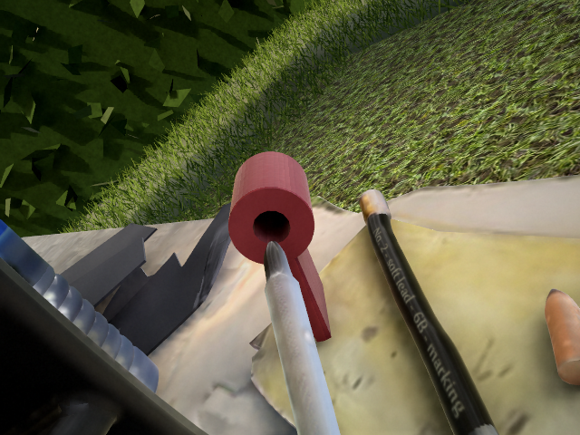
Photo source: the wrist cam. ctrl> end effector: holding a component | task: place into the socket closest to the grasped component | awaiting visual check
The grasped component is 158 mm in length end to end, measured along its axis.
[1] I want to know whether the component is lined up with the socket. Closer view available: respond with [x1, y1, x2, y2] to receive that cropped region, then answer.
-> [200, 180, 340, 320]
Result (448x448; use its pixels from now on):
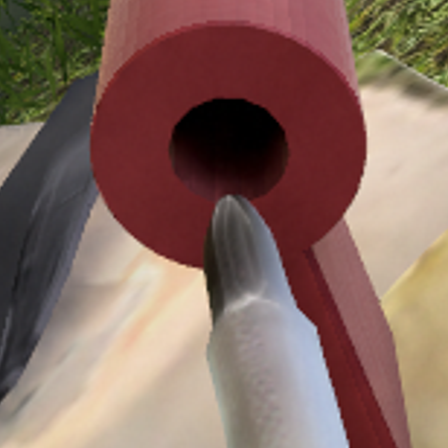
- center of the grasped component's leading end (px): (231, 207)
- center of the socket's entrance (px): (228, 152)
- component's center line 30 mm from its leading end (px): (274, 394)
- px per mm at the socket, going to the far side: 8.8
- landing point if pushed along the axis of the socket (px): (231, 174)

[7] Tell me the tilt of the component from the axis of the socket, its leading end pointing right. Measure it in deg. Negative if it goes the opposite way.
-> -7

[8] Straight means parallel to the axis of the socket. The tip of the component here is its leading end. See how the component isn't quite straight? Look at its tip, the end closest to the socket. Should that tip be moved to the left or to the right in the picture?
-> Right

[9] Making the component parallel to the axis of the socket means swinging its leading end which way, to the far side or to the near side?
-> far side

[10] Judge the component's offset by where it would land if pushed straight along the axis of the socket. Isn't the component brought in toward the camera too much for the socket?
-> No

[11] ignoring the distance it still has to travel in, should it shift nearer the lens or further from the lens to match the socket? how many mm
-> nearer the lens, 2.6 mm
